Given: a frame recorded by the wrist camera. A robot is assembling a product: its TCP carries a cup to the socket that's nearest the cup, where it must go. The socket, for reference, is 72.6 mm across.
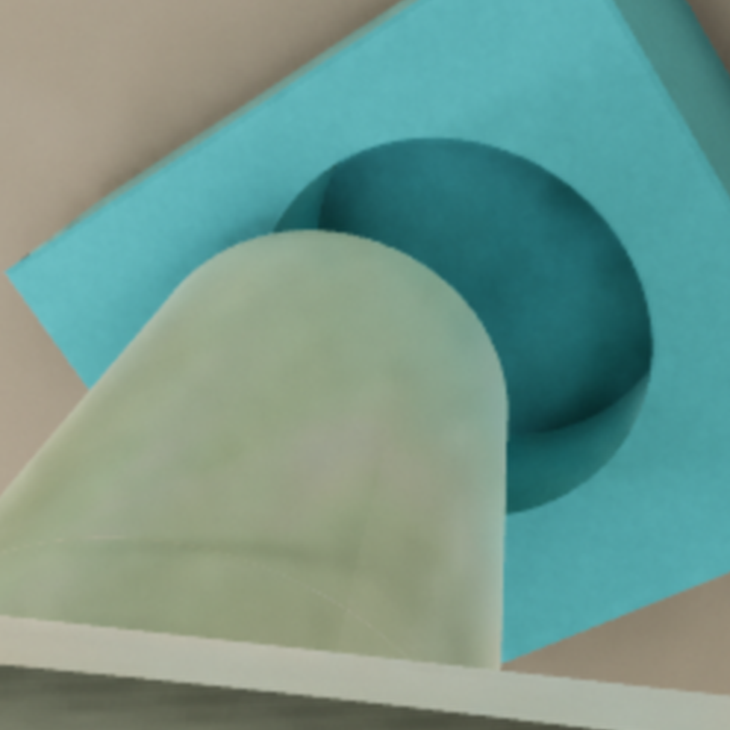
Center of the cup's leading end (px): (325, 397)
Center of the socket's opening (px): (446, 337)
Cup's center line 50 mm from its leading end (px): (267, 548)
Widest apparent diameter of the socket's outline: 409 px
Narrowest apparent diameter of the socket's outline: 363 px
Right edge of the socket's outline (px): (651, 364)
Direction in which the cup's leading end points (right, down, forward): [0.17, -0.50, 0.85]
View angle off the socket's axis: 28°
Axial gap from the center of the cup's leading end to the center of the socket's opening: 12 mm
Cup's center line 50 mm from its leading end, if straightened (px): (221, 534)
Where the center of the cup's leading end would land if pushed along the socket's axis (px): (345, 370)
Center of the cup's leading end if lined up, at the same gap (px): (429, 363)
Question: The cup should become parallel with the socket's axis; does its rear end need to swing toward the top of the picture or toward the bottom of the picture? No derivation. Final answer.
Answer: Up
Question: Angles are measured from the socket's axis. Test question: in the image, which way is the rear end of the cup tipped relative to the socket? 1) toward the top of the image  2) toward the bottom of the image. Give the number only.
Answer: 2
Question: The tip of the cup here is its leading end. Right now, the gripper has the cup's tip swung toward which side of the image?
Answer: Left
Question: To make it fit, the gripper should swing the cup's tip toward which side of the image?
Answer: Right
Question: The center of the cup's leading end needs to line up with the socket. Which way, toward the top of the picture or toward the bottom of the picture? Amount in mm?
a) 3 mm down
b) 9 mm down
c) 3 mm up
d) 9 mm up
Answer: d
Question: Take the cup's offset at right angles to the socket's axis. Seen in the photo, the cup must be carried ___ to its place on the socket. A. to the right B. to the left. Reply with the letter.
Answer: A
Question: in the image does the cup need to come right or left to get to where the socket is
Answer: right
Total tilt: 9°
